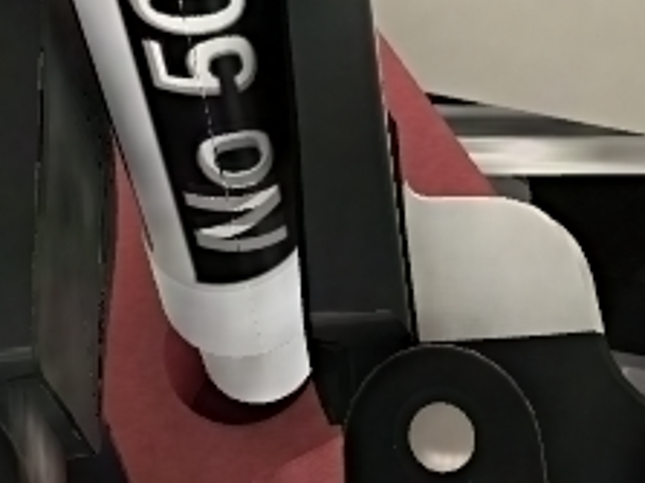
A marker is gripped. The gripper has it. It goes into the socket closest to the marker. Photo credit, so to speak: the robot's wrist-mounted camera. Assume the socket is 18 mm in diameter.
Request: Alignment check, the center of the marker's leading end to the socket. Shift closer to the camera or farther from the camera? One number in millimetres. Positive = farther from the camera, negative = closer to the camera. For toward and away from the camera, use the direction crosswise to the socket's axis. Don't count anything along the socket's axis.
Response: 6.6
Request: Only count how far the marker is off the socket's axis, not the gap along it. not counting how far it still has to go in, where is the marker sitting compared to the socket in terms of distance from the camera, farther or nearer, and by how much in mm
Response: nearer, 6.6 mm
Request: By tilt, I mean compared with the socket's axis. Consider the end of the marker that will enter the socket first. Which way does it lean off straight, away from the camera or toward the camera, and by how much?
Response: Toward the camera, 4°
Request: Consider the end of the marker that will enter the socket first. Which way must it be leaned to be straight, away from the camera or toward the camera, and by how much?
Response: Away from the camera, 4°
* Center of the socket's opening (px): (240, 346)
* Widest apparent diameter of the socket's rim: 159 px
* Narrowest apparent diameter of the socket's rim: 147 px
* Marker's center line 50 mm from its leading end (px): (183, 22)
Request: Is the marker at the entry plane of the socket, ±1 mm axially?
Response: No
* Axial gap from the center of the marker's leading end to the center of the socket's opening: 10.5 mm
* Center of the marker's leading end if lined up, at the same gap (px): (228, 299)
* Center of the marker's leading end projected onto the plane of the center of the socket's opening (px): (271, 396)
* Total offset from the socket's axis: 6.9 mm
